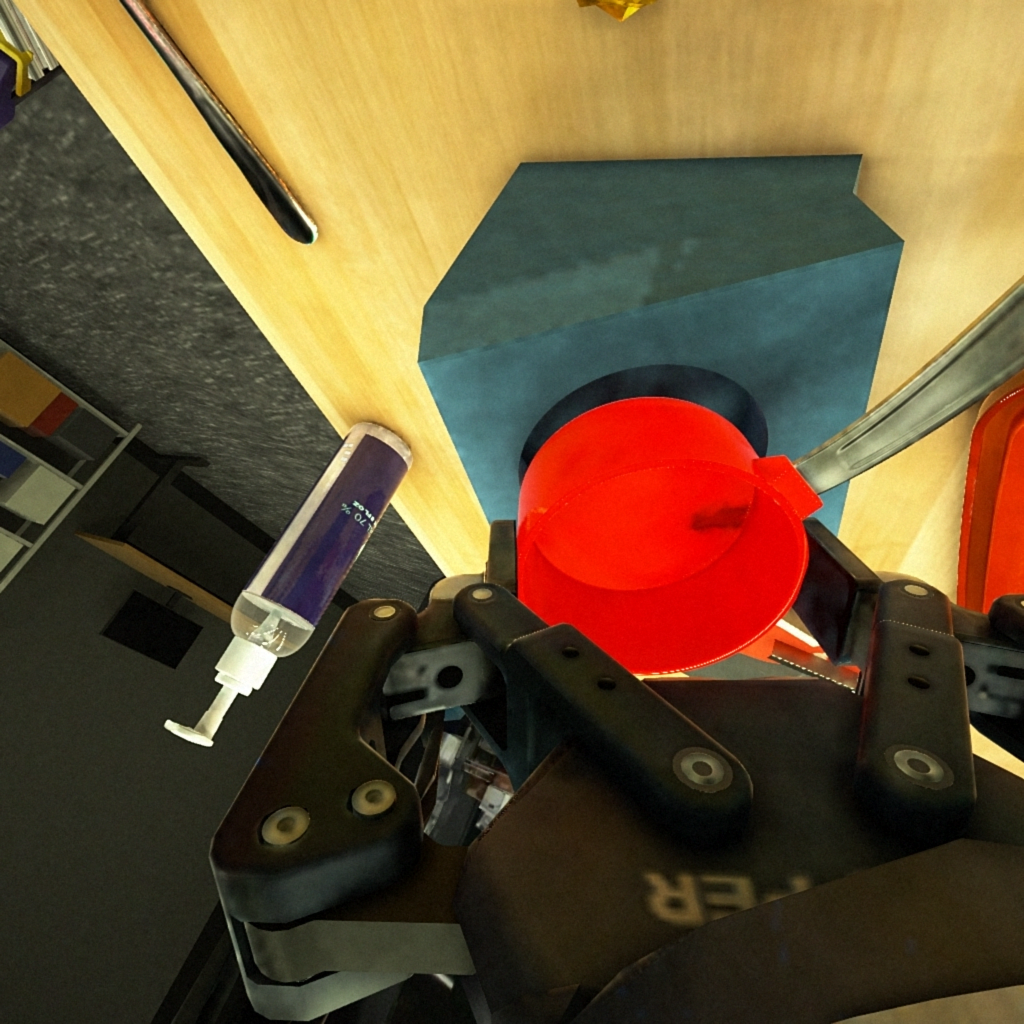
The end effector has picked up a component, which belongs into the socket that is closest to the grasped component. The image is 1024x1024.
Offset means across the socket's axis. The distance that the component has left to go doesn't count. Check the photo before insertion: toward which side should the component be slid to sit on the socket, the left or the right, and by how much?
The right, 3.6 mm
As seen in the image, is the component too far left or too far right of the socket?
Too far left
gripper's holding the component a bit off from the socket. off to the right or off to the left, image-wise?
to the left
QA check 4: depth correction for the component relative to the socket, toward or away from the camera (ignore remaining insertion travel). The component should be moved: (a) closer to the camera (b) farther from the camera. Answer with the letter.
a
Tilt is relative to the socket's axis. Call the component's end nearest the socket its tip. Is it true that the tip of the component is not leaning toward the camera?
Yes
